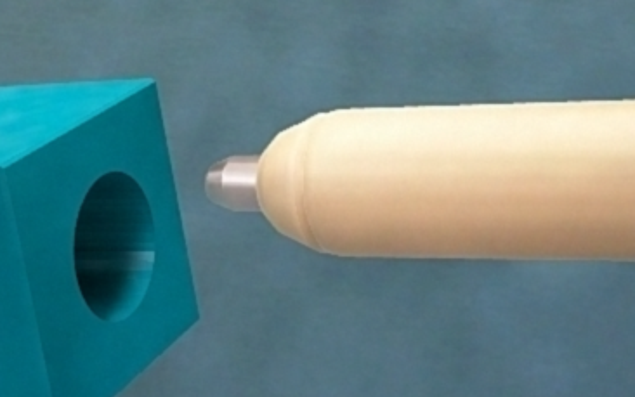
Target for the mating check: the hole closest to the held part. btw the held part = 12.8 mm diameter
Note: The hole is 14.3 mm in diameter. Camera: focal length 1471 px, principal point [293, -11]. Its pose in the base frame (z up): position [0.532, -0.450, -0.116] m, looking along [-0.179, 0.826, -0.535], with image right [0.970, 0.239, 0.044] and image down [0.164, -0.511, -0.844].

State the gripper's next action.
Move the held part 5.7 mm toward the bottom of the picture and 3.4 mm further from the camera. Then push it straight in.
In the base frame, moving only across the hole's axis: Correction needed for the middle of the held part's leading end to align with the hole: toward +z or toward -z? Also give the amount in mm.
-z, 6.3 mm
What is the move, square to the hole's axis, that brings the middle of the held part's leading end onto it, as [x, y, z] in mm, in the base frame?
[2.1, -0.9, -6.3]
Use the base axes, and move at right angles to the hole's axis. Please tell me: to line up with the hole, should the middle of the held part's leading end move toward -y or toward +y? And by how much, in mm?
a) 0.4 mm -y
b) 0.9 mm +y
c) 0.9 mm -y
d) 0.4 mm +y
c
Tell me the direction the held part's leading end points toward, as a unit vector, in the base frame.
[-0.94, 0.11, -0.33]
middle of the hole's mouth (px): [116, 246]
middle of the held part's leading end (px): [211, 183]
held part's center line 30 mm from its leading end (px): [529, 181]
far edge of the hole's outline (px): [155, 244]
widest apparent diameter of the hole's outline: 151 px
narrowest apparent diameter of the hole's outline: 81 px
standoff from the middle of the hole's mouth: 12.4 mm
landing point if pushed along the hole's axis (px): [96, 185]
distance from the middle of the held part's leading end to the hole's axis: 6.7 mm
